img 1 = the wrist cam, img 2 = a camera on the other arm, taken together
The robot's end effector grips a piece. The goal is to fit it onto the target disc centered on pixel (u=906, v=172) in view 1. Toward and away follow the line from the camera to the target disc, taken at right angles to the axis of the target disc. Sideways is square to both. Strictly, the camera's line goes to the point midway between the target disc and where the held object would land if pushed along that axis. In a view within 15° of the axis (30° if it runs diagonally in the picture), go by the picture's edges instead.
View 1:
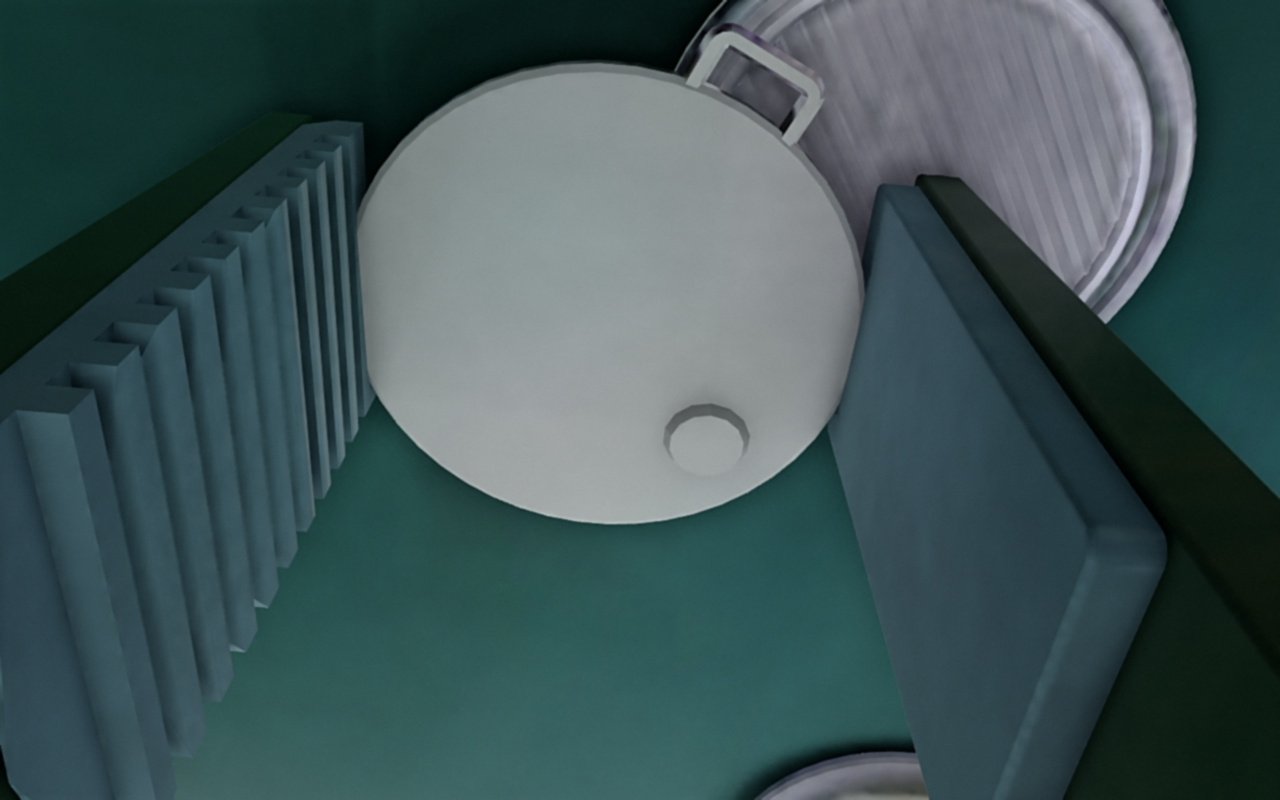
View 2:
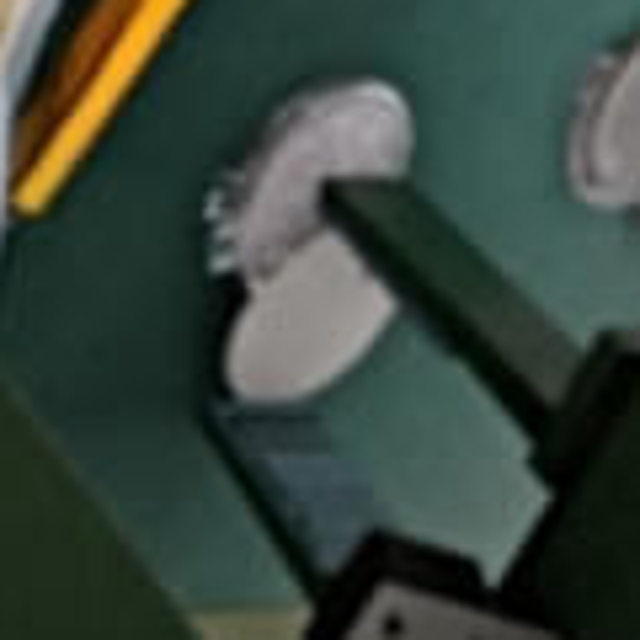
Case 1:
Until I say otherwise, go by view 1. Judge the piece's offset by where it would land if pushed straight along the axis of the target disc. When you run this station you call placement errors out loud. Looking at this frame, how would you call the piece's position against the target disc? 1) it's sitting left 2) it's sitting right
1
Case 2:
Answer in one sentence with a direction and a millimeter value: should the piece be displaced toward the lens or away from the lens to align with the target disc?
It should be displaced 6 mm toward the lens.
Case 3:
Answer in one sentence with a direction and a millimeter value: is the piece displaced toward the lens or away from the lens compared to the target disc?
It is displaced 6 mm away from the lens.
